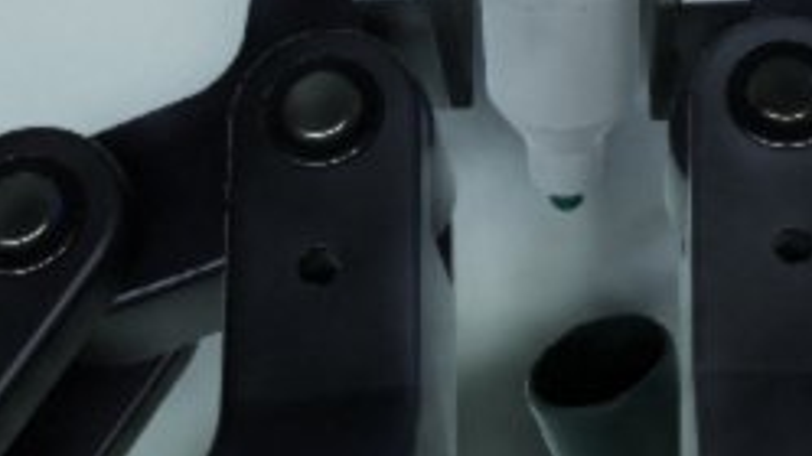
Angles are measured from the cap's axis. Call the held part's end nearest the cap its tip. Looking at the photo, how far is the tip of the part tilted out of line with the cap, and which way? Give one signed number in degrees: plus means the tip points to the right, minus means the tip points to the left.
-16°
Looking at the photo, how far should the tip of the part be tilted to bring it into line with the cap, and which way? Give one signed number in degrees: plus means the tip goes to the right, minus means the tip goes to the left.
16°
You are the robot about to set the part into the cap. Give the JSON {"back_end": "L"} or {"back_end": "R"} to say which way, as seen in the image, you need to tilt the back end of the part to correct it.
{"back_end": "L"}
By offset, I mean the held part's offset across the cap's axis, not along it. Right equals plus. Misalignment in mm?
3.3 mm
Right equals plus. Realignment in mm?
-3.3 mm
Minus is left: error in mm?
3.3 mm
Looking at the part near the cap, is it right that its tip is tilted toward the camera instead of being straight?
No
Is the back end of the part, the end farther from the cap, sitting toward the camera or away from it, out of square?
Toward the camera
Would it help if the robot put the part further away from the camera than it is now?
No
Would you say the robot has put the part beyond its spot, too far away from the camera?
Yes
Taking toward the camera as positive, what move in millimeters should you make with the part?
1.4 mm
